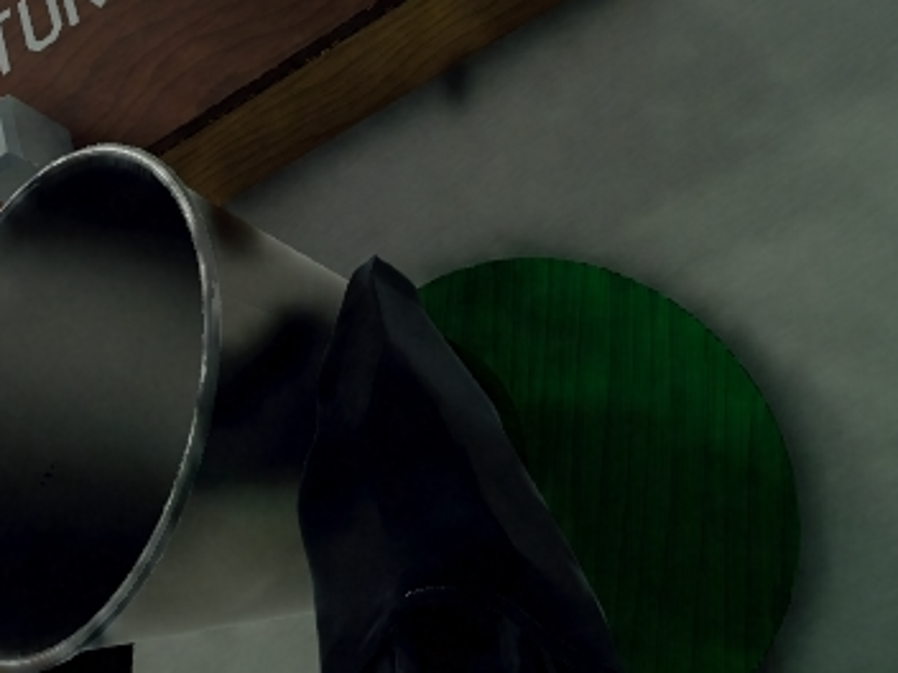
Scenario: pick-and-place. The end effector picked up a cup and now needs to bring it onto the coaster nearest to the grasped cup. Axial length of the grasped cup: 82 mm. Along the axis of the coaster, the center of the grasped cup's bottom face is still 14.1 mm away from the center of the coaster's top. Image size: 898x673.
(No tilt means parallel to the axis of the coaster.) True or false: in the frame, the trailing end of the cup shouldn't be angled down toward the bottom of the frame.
False
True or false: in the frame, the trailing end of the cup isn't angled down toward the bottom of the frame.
True
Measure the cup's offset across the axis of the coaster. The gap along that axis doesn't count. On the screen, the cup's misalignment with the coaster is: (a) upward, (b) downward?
(a) upward
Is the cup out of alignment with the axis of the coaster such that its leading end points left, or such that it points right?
right
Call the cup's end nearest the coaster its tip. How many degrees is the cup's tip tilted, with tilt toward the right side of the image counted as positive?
15°
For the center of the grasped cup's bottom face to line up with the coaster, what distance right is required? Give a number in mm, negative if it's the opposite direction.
+16.3
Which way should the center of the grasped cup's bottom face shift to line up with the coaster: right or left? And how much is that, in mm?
right, 16.3 mm
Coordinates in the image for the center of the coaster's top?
(525, 480)
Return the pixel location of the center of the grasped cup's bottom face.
(415, 459)
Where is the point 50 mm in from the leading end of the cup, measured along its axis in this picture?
(223, 419)
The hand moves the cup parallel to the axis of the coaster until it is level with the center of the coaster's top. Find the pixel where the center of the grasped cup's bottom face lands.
(438, 463)
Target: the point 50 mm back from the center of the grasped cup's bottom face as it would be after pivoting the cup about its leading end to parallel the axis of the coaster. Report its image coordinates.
(298, 434)
